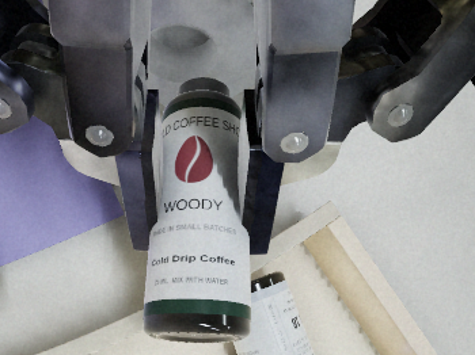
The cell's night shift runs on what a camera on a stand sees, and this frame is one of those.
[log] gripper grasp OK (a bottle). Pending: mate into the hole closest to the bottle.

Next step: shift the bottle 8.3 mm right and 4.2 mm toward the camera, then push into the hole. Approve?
Not yet. That move goes the wrong way. Swing the bottle's tail end 3.3 deg toward the camera, pivoting on its leading end. Shift the bottle 8.3 mm left and 4.2 mm toward the camera. Then push it straight in.
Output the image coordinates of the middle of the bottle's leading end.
(203, 95)
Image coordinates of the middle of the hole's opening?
(178, 54)
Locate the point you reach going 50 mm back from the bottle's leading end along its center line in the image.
(198, 256)
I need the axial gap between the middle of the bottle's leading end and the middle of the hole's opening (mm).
13.2 mm
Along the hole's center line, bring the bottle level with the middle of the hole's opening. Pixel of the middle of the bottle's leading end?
(204, 65)
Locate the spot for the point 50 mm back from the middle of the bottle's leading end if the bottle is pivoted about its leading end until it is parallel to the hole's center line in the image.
(201, 252)
